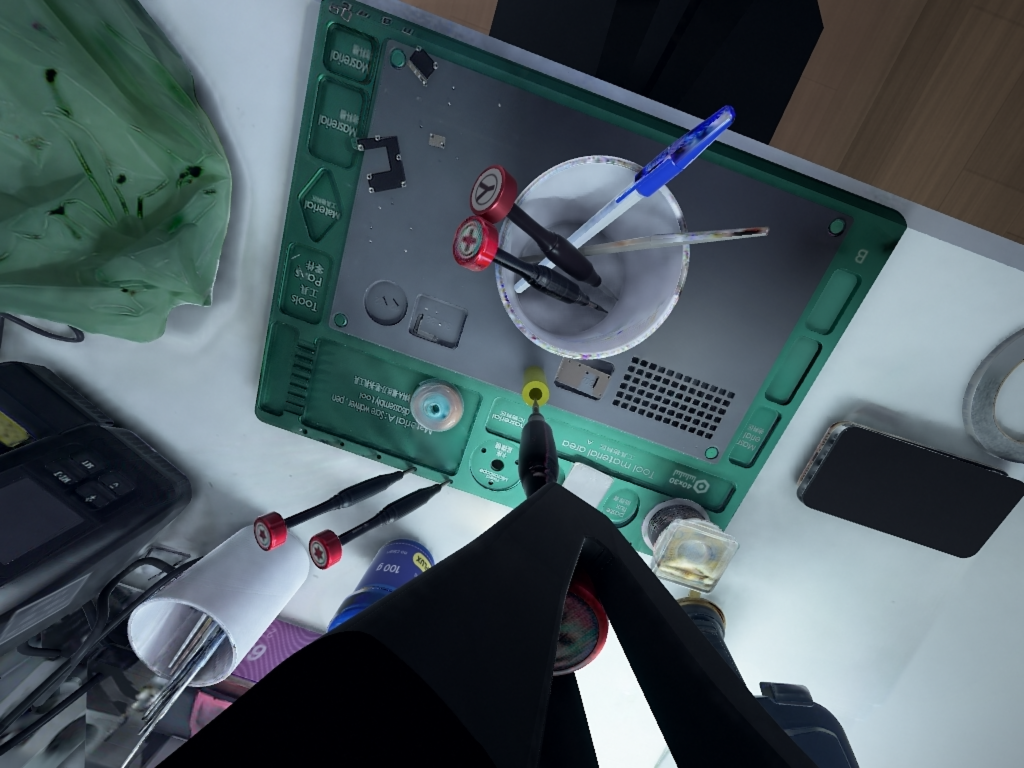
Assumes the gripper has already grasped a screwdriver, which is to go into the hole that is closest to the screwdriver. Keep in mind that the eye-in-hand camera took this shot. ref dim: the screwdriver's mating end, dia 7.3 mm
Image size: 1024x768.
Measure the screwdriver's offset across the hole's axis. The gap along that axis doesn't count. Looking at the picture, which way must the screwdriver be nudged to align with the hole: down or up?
Down

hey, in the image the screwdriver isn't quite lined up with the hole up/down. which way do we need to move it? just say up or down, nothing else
down
